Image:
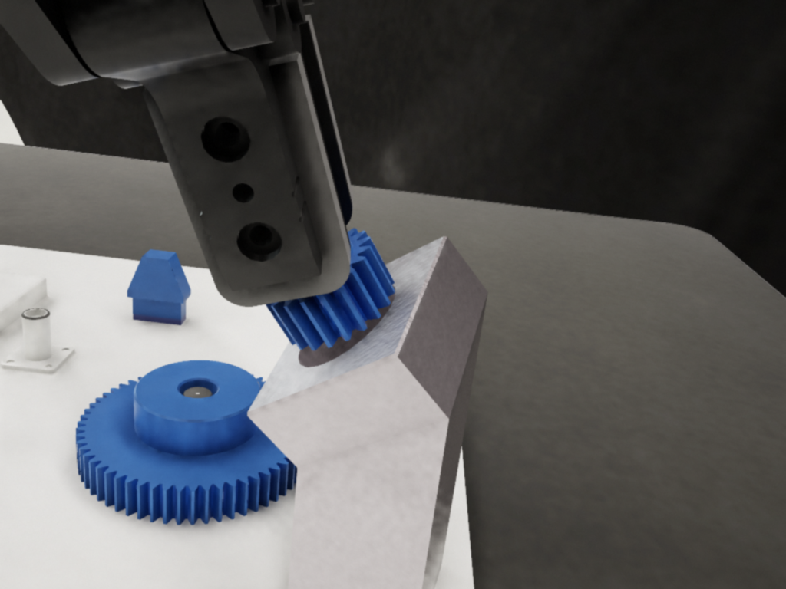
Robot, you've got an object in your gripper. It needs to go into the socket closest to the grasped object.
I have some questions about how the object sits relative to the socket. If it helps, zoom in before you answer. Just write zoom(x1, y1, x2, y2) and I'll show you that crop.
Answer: zoom(220, 200, 450, 430)
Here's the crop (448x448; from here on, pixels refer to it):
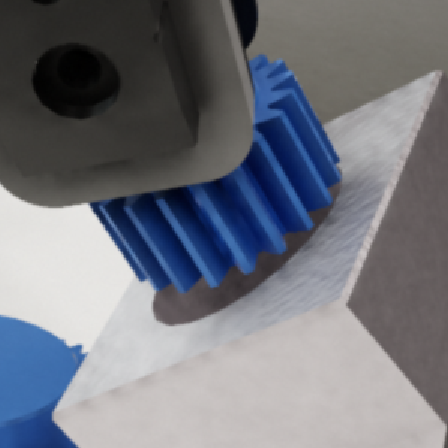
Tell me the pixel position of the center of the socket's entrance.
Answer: [245, 239]
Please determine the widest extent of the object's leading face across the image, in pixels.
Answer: 234 px
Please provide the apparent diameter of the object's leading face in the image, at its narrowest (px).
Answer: 112 px
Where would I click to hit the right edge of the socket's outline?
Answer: [336, 163]
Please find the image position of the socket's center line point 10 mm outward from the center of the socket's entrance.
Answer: [182, 165]
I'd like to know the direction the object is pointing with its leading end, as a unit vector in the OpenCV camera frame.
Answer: [0.42, 0.76, 0.49]
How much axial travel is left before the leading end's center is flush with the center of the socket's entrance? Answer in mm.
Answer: 4 mm
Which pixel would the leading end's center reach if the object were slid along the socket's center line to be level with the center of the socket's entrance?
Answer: [261, 242]
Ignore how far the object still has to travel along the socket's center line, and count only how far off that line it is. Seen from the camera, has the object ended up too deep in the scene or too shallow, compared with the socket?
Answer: Too shallow
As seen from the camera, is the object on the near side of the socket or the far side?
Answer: near
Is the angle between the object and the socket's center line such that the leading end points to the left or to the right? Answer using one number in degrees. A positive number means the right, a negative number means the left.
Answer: -7.5
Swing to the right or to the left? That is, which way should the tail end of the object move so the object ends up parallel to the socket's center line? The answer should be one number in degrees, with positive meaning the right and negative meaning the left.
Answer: -7.5
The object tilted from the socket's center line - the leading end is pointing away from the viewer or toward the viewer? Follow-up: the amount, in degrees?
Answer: away, 9.8°
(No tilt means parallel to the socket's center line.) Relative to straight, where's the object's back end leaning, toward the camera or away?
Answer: It's leaning toward the camera.
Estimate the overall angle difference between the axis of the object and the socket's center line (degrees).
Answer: 12.3°
